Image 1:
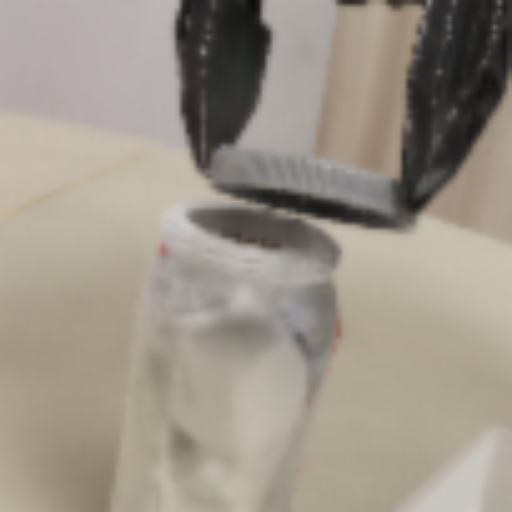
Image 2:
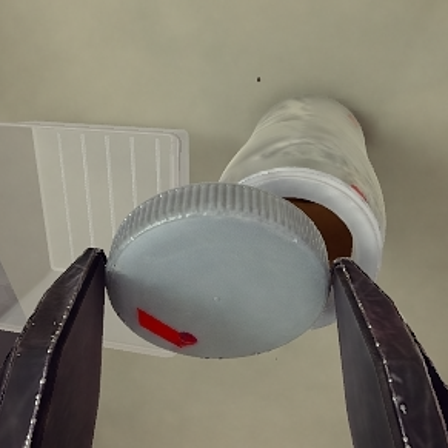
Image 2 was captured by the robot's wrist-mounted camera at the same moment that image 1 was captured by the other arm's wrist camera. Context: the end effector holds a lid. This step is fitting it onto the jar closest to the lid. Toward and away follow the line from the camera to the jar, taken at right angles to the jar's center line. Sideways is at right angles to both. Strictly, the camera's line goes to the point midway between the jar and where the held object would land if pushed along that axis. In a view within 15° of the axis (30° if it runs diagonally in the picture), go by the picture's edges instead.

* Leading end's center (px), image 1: x=312, y=207
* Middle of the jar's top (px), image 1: x=253, y=225
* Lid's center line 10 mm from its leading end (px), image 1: x=318, y=168
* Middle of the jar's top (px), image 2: x=288, y=259
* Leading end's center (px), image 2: x=218, y=267
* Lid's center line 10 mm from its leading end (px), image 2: x=216, y=300
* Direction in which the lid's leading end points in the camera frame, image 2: [0.04, -0.62, 0.78]
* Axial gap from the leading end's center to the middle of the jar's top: 11 mm
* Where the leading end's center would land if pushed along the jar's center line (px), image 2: x=226, y=247
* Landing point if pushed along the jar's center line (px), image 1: x=304, y=246

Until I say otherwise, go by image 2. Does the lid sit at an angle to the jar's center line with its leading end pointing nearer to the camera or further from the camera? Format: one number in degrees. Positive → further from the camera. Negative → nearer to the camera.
-15

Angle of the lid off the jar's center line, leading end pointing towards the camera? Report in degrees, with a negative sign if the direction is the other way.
15

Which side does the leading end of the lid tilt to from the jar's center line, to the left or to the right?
Left

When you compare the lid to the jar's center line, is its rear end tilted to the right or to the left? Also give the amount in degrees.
Right, 14°
